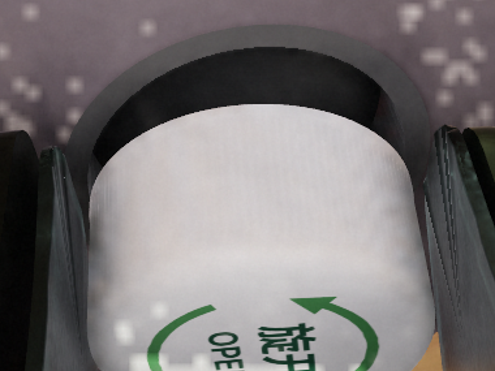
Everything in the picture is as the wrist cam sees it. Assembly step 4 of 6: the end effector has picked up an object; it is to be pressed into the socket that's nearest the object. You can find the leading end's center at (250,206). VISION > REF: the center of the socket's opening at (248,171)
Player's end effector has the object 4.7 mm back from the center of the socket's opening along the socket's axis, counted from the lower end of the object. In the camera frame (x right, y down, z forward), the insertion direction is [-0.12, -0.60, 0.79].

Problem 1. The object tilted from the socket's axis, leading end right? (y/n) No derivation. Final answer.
yes
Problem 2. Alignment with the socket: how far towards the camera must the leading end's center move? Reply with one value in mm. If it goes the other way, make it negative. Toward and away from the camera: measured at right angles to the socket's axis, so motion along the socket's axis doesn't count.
0
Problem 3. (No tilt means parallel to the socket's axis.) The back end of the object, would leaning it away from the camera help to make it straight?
No
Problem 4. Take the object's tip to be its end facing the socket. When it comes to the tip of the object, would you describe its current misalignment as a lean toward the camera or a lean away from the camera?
Toward
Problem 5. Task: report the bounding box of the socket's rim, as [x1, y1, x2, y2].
[87, 46, 404, 276]
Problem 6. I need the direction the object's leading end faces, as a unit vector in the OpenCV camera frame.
[-0.03, -0.71, 0.70]
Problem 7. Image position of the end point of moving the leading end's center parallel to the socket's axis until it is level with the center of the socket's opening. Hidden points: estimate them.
(242,170)
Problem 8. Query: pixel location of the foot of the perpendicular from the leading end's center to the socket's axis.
(256,207)
